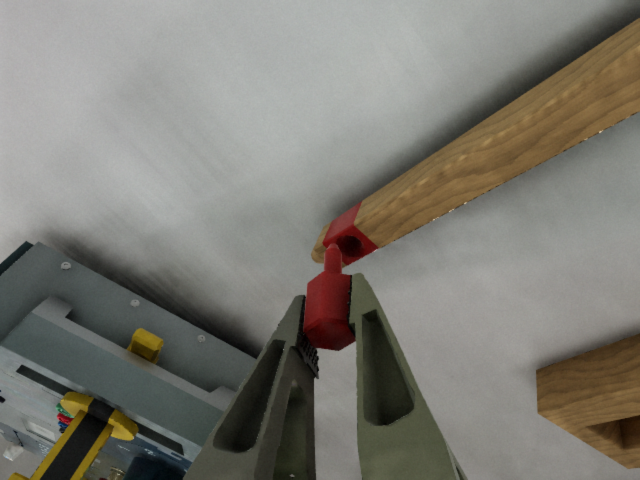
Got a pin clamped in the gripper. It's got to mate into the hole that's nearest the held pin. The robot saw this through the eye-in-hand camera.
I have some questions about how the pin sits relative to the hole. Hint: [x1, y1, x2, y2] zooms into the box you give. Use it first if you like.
[280, 200, 410, 330]
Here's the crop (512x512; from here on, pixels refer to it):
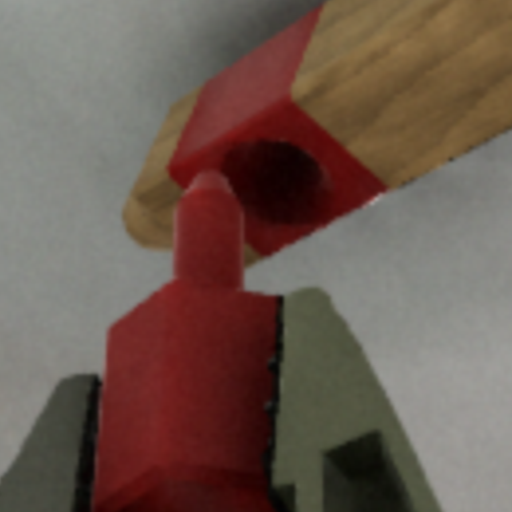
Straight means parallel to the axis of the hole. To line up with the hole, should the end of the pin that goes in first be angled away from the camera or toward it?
toward
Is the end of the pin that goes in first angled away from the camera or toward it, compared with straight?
away
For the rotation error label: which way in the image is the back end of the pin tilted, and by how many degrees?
Right, 15°
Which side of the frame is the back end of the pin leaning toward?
Right
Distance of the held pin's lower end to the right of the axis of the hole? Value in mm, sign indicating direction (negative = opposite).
-6.7
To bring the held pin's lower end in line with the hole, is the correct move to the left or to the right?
Right
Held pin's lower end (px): [210, 180]
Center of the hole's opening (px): [277, 183]
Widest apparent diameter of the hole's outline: 108 px
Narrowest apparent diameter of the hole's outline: 73 px
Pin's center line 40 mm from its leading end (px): [202, 499]
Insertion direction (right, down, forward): [0.31, -0.68, 0.67]
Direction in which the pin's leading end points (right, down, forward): [0.04, -0.67, 0.74]
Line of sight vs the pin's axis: 43 degrees
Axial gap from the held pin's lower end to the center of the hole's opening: 5.0 mm
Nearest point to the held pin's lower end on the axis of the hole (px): [264, 216]
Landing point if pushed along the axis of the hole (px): [223, 147]
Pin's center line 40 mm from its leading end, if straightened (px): [78, 494]
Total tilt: 16 degrees
